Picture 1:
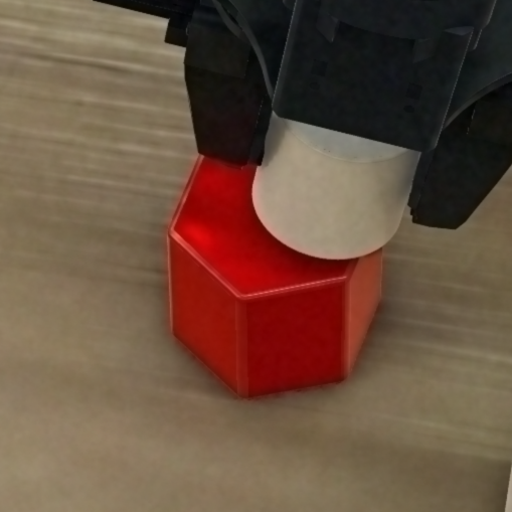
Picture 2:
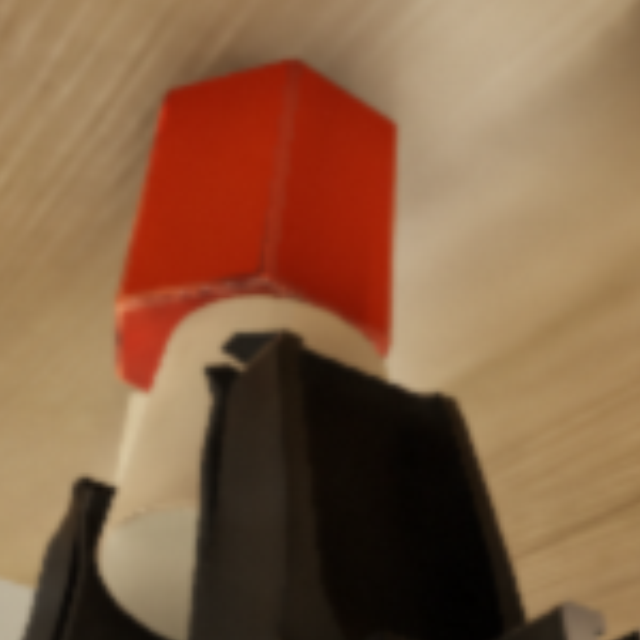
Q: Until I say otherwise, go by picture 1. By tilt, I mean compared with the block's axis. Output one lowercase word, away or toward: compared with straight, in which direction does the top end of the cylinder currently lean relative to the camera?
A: away
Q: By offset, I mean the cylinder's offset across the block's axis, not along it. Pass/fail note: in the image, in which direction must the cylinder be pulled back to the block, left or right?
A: Left
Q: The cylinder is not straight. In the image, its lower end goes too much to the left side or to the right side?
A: left
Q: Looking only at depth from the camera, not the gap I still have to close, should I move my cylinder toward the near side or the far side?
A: Toward the far side.
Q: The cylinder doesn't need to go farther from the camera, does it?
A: Yes, it does.
